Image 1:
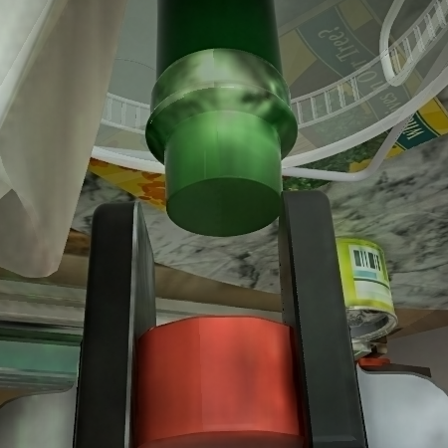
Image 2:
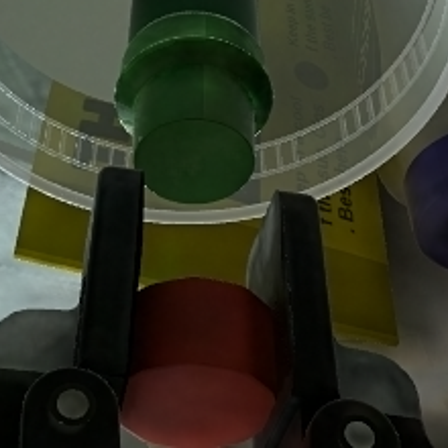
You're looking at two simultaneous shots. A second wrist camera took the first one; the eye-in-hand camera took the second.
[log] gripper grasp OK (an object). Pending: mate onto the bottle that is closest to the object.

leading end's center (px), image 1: (218, 344)
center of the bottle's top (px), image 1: (225, 209)
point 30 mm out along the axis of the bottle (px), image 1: (233, 382)
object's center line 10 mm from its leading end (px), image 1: (220, 416)
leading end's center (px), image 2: (195, 323)
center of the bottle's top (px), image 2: (193, 163)
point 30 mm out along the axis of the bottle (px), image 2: (192, 313)
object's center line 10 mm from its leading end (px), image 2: (195, 382)
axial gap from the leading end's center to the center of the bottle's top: 26.4 mm
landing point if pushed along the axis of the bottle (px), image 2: (195, 194)
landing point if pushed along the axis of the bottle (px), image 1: (212, 187)
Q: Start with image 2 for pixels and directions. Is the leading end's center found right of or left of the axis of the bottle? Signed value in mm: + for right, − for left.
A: 0.4
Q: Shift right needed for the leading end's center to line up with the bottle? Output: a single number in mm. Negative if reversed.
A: -0.4
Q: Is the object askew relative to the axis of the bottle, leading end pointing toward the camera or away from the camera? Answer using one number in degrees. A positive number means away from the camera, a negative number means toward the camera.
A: -0.1
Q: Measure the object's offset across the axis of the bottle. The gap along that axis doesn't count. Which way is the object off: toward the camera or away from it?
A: Away from the camera, 7.4 mm.
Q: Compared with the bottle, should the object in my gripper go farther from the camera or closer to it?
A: It should go closer to the camera.
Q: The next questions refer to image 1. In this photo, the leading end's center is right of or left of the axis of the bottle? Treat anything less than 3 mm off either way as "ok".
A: ok
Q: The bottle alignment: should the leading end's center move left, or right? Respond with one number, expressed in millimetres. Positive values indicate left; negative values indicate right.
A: -2.0
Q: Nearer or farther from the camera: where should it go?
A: farther
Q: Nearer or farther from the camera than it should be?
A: nearer
